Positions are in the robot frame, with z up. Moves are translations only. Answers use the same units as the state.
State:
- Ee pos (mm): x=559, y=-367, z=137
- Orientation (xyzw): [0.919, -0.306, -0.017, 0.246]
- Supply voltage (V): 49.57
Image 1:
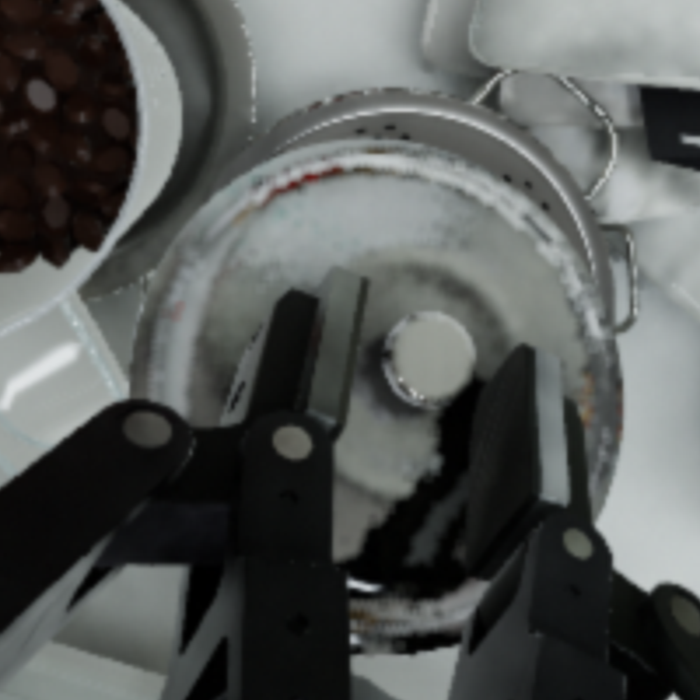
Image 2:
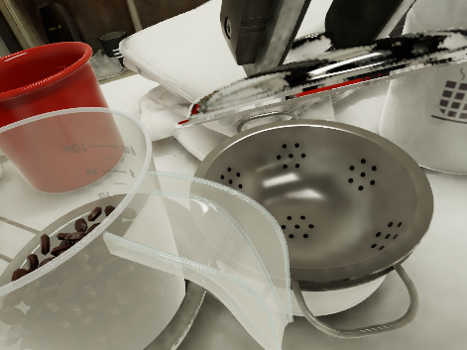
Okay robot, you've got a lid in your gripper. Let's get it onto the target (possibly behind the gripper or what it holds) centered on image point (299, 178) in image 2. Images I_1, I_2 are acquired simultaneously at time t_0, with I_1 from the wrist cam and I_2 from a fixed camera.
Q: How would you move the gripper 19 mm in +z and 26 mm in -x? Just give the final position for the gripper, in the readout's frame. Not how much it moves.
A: x=533, y=-367, z=156
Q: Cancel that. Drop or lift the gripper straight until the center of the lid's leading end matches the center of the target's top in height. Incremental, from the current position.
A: x=0, y=0, z=-41
